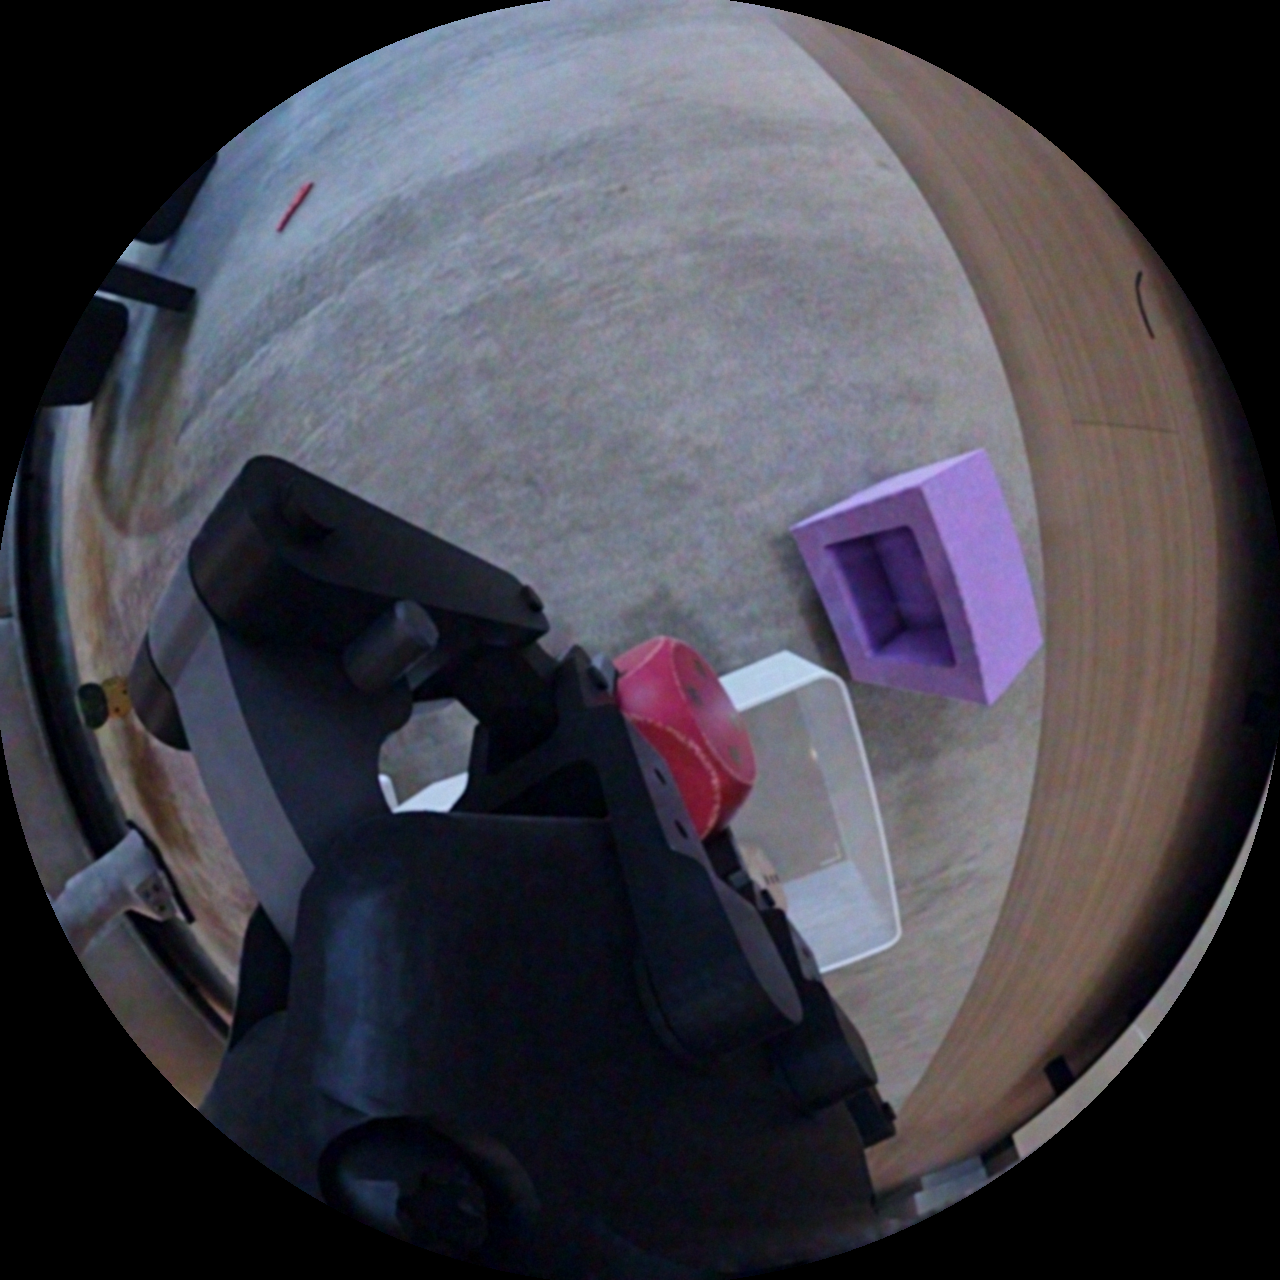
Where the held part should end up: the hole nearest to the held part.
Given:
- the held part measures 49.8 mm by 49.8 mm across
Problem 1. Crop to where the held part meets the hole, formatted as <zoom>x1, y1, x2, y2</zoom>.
<zoom>540, 260, 1140, 860</zoom>
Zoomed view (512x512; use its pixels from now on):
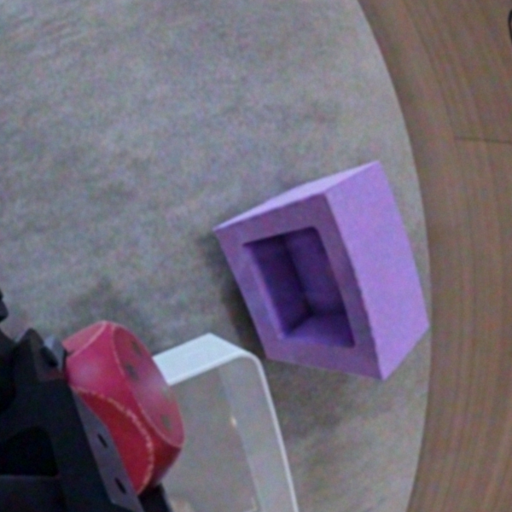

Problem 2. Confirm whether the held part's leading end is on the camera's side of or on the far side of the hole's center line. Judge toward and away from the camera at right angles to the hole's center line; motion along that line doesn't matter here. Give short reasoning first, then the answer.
Leading end at (151,384), hole at (295,291)
Gap along the axis ≈ 82.7 mm
Pushed straight in, it lands at (314,276)
Its miss has a component of 24.0 px towards the camera
Scale that way ≈ 1.45 px/mm
Offset = 24.0 / 1.45 = 16.6 mm
Answer: camera's side

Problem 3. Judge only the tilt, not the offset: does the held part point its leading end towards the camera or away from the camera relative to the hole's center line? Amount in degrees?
towards, 28 deg
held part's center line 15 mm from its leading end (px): (114,404)
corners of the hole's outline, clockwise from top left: (239,244), (316,224), (356,348), (278,339)
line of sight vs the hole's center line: 51 deg
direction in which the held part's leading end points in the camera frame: [0.80, -0.51, -0.32]
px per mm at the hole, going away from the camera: 1.3
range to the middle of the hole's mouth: 17.8 cm
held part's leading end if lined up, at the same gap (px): (143,390)
